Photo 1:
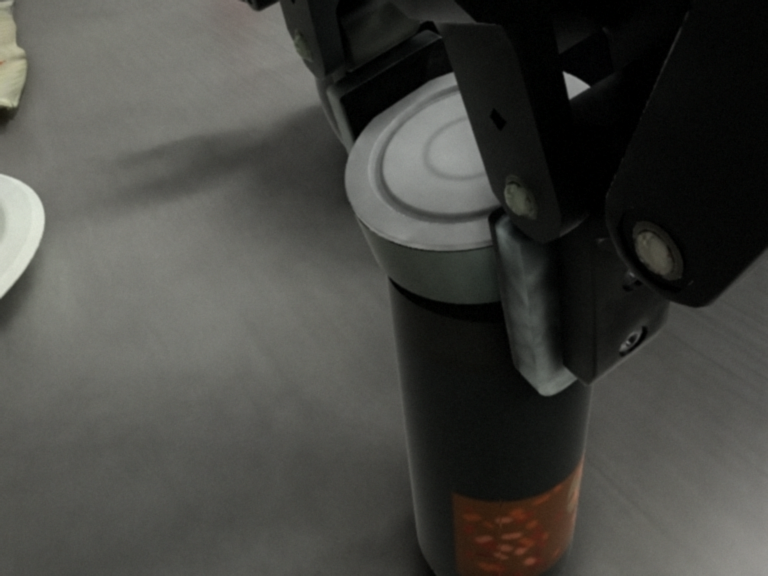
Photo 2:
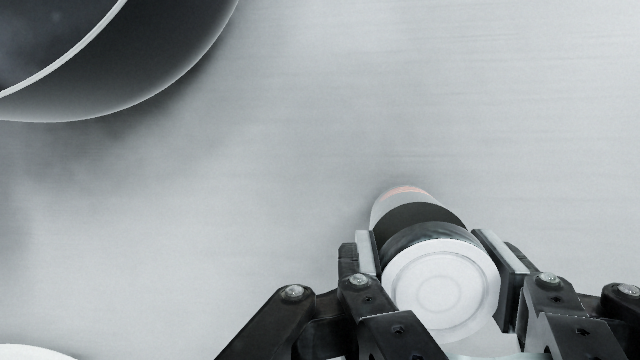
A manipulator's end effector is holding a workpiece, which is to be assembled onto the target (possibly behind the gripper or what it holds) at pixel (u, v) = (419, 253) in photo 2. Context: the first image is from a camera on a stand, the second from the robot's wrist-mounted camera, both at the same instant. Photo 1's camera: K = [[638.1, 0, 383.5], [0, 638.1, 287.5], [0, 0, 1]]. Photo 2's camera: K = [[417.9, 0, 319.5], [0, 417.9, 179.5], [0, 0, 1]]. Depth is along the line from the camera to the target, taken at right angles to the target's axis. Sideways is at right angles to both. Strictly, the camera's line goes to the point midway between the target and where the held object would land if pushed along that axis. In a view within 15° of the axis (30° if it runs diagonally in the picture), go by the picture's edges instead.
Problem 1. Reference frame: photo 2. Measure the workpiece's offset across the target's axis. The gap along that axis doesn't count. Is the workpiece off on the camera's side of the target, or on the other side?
the other side
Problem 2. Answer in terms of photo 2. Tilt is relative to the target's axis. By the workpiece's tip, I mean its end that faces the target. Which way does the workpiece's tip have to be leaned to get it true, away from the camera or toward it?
Away
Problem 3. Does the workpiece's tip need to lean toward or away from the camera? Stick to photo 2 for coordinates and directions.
It needs to lean away from the camera.
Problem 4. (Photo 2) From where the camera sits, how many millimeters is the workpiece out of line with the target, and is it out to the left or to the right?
0.8 mm, to the right
